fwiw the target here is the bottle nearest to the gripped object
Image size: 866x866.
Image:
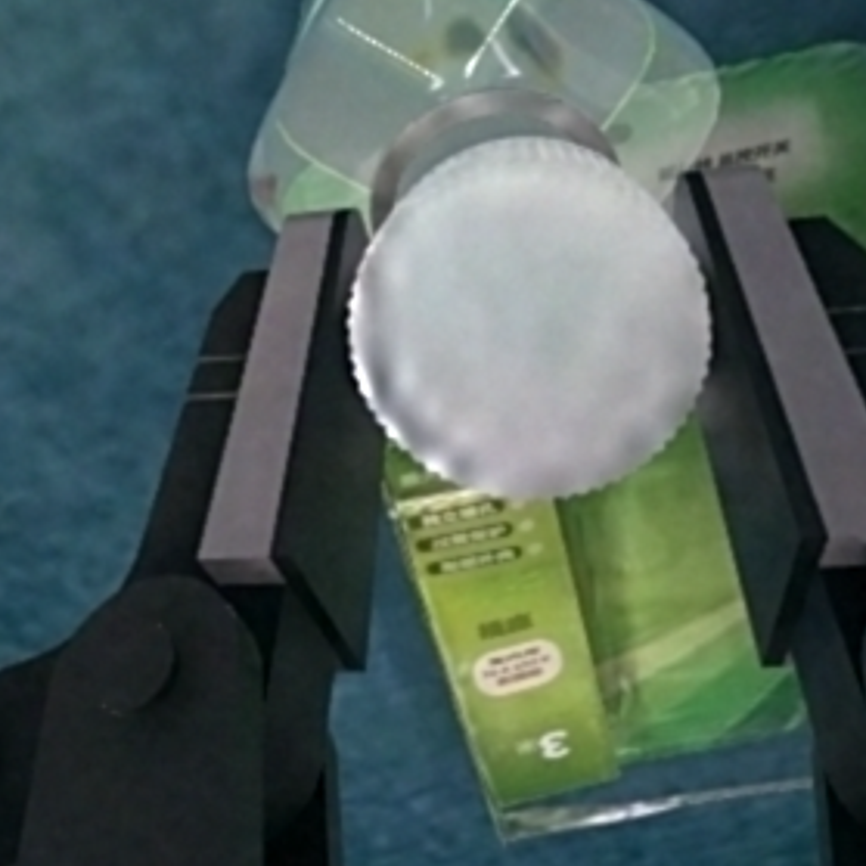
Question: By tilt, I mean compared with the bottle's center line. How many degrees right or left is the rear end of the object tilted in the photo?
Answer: 4.4° left.
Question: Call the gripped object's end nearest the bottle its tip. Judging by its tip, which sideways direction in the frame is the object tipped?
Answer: Right
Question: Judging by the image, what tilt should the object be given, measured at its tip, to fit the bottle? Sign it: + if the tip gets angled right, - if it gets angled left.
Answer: -4.4°
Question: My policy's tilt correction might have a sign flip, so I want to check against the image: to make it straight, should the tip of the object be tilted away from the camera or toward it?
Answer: The tip should be tilted toward the camera.
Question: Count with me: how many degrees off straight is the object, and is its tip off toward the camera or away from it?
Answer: 18.5 degrees, away from the camera.
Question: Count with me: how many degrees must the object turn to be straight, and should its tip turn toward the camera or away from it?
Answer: 18.5 degrees, toward the camera.
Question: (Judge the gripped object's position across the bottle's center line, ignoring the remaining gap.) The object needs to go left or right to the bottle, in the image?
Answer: Left
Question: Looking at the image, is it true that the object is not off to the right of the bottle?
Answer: No
